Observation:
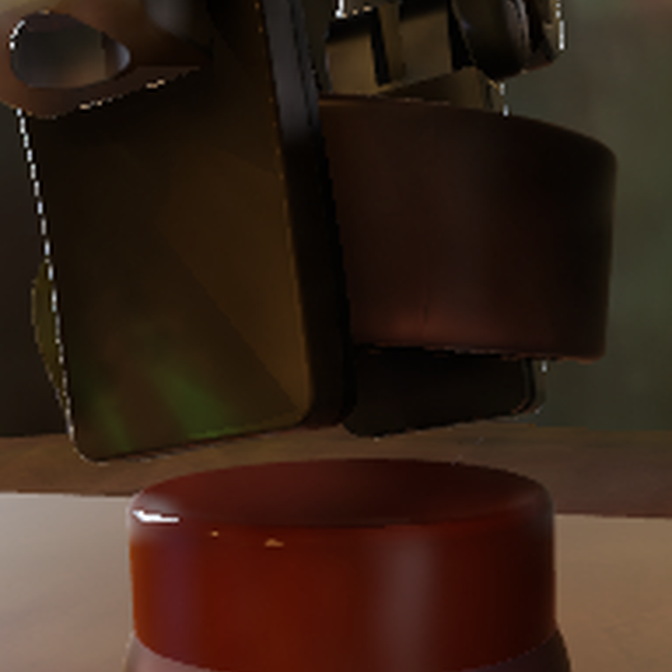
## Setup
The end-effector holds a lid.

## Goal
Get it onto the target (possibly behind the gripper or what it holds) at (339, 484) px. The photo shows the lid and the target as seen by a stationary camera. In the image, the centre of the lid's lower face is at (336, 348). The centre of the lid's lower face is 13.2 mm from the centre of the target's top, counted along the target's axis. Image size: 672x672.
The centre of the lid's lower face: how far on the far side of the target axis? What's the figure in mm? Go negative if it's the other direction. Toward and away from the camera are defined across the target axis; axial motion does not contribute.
0
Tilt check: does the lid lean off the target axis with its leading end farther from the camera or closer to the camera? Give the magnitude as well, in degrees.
5° closer
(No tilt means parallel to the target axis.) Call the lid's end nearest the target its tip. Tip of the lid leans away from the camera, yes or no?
No
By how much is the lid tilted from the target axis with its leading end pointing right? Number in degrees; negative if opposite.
-4
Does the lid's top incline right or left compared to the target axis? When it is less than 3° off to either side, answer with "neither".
right
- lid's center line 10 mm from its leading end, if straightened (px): (334, 241)
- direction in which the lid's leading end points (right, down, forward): [-0.05, 0.99, 0.11]
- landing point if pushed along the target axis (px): (339, 484)
